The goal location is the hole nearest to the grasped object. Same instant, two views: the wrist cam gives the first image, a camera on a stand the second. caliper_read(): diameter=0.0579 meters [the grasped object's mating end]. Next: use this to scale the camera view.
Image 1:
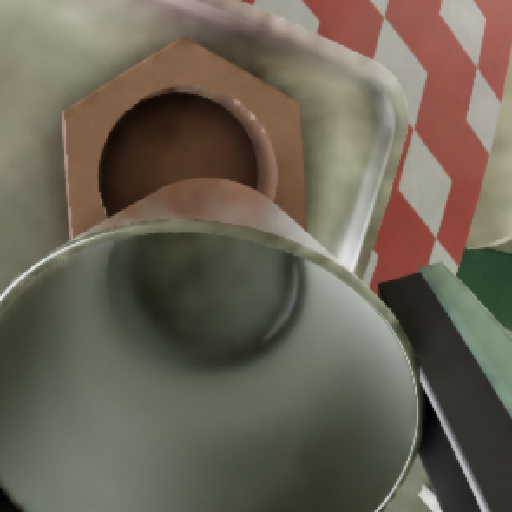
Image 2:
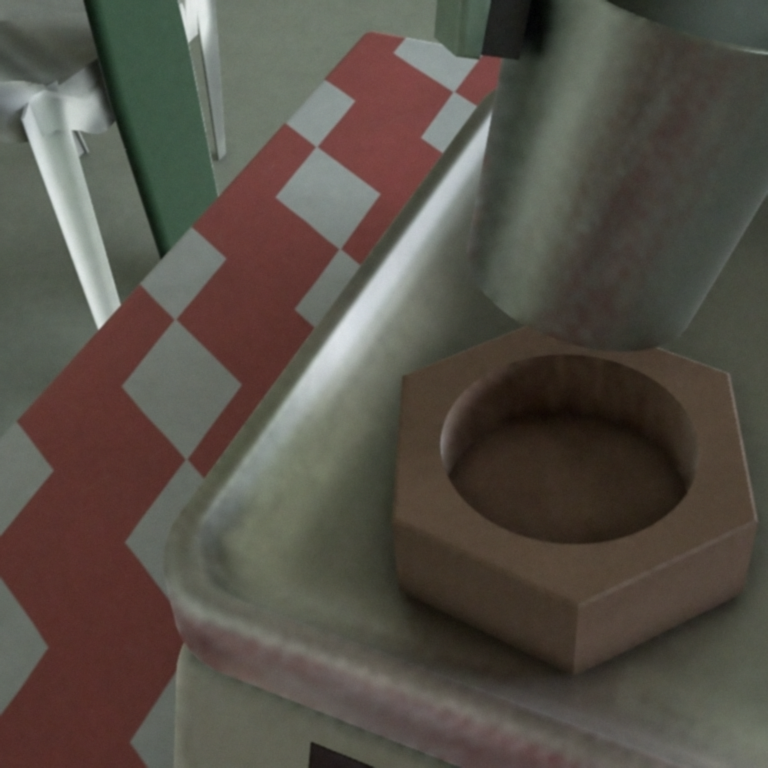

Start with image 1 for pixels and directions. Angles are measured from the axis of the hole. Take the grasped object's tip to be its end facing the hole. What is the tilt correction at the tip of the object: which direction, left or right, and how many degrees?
Left, 14.8°
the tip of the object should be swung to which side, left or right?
left
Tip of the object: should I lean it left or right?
Left.
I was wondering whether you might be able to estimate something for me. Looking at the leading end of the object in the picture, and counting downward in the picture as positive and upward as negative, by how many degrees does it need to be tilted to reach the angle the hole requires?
+6.1°
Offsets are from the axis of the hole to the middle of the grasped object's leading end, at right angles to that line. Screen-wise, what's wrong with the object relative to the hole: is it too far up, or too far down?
It's too far down on the screen.
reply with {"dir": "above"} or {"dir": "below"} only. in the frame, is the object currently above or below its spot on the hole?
{"dir": "below"}
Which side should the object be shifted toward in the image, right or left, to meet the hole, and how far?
Right, 1 mm
